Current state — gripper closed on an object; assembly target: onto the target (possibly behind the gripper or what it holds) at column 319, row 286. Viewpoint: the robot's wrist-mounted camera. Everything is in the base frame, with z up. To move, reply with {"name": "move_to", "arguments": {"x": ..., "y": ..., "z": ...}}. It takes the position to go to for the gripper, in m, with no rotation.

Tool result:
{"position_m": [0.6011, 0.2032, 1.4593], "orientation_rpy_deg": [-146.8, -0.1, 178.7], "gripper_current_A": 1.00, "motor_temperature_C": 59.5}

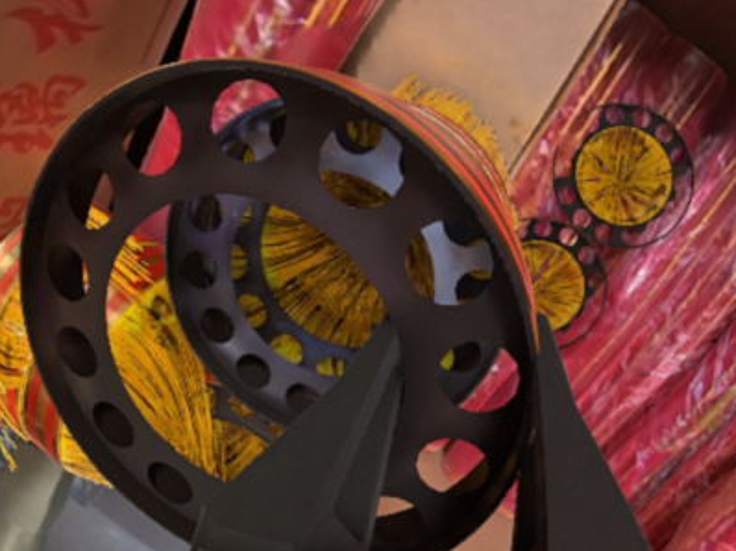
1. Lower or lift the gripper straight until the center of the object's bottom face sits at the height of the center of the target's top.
{"name": "move_to", "arguments": {"x": 0.6011, "y": 0.2032, "z": 1.3971}}
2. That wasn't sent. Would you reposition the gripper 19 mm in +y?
{"name": "move_to", "arguments": {"x": 0.6011, "y": 0.2222, "z": 1.4593}}
